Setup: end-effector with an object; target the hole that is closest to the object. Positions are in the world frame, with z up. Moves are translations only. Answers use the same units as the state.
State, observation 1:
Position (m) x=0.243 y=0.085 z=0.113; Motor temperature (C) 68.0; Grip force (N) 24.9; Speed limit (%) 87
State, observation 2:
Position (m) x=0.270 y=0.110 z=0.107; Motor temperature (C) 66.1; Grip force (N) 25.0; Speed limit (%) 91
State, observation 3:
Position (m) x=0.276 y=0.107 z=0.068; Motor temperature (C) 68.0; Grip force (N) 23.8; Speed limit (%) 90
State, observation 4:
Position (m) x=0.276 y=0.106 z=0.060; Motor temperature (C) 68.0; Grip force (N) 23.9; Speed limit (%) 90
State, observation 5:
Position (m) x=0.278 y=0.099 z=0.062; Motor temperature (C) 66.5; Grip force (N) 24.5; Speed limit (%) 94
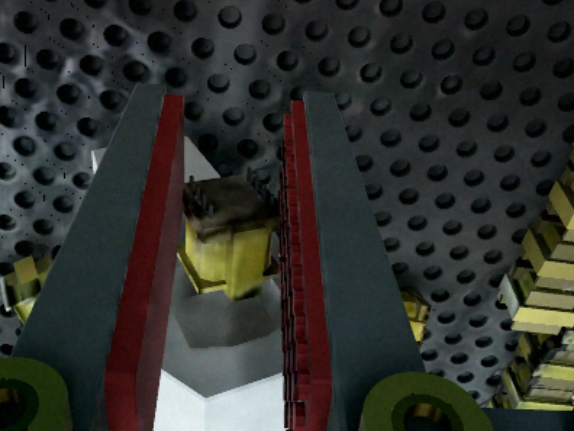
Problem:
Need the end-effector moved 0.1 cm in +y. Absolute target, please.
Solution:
x=0.278 y=0.100 z=0.062
